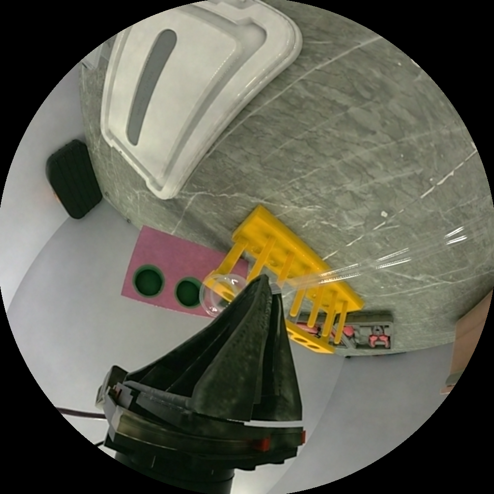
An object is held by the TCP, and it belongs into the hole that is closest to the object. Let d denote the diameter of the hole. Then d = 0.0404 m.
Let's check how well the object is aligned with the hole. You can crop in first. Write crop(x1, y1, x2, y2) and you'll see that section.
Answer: crop(150, 200, 390, 440)
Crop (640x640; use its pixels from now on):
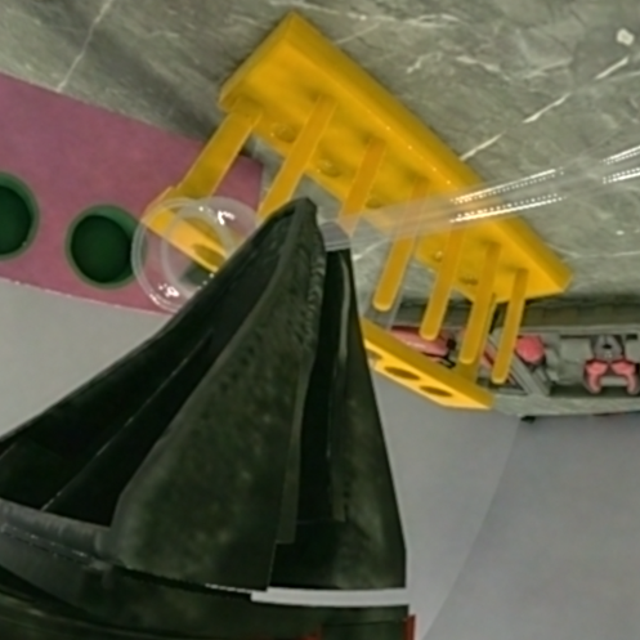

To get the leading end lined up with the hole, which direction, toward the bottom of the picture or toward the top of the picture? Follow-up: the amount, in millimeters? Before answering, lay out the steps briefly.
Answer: Leading end at x=184, y=255, hole at x=106, y=247
Gap along the axis ≈ 108.4 mm
Pushed straight in, it lands at x=105, y=263
Its miss has a component of 16.8 px toward the bottom of the picture
Scale that way ≈ 1.86 px/mm
Offset = 16.8 / 1.86 = 9.0 mm
Final answer: up, 9.0 mm

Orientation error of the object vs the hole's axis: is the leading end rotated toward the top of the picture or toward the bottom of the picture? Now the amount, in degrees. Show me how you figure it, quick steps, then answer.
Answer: Leading end at x=184, y=255
50 mm back along its center line: x=292, y=241
If it were straight, that would be at x=272, y=244
The difference has a component of 4.6 px toward the top of the picture
At about 4.35 px/mm, that's 4.6 / 4.35 = 1.1 mm
Its tail end leans asin(1.1 / 50) = 1° that way, so its leading end points toward the bottom of the picture
Final answer: down, 1 degree

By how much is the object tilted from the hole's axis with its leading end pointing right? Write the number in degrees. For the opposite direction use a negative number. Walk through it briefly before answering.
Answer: Leading end at x=184, y=255
50 mm back along its center line: x=292, y=241
If it were straight, that would be at x=272, y=244
The difference has a component of 21.1 px right
At about 3.62 px/mm, that's 21.1 / 3.62 = 5.8 mm
Its tail end leans asin(5.8 / 50) = 7° that way, so its leading end points left
Final answer: -7

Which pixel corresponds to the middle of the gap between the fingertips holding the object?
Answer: x=279, y=236

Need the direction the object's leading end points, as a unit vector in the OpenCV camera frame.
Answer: [-0.63, 0.29, 0.72]
